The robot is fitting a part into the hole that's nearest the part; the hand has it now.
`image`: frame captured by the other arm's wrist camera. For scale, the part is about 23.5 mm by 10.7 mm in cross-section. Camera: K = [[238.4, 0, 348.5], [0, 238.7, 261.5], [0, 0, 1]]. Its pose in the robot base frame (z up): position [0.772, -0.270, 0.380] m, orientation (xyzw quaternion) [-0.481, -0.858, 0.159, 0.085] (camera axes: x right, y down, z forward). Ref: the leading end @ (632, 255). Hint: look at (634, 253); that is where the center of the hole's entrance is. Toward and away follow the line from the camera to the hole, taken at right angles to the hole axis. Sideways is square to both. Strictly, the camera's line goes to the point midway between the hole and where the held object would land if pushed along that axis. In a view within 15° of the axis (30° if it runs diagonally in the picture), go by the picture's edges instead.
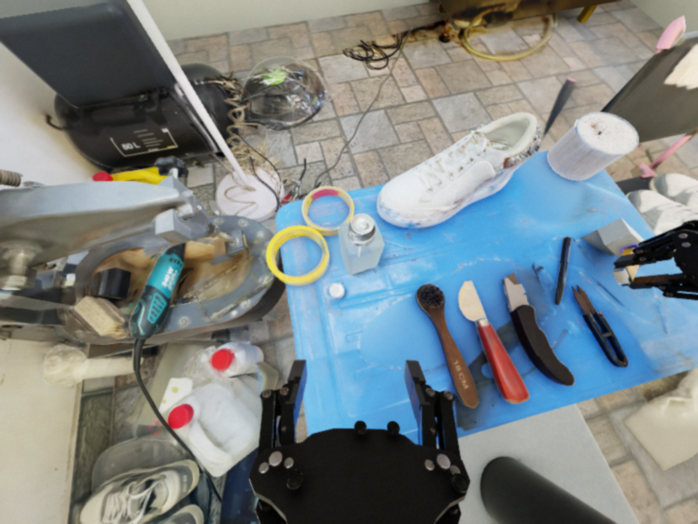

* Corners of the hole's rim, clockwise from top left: (620, 250), (635, 244), (649, 257), (634, 263)
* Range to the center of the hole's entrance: 54.1 cm
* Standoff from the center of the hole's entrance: 7 mm
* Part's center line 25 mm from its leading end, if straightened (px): (638, 265)
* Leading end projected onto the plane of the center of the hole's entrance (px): (630, 252)

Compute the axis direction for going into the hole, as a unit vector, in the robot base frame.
[-0.90, 0.00, -0.43]

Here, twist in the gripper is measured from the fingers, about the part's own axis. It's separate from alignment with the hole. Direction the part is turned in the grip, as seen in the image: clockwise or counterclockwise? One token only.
clockwise

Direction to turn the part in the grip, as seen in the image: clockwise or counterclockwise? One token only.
counterclockwise

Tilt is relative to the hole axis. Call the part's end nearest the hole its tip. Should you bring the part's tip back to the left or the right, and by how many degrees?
The left, 14°

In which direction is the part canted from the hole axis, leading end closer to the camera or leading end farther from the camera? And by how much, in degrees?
17 deg farther

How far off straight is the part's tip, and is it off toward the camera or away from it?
17°, away from the camera

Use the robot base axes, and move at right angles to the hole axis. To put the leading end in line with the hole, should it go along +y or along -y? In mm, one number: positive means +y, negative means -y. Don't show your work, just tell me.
+5

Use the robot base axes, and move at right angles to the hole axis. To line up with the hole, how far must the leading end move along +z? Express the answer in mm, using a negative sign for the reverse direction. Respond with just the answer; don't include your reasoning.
+1

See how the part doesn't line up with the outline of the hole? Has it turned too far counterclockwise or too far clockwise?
clockwise
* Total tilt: 22 deg
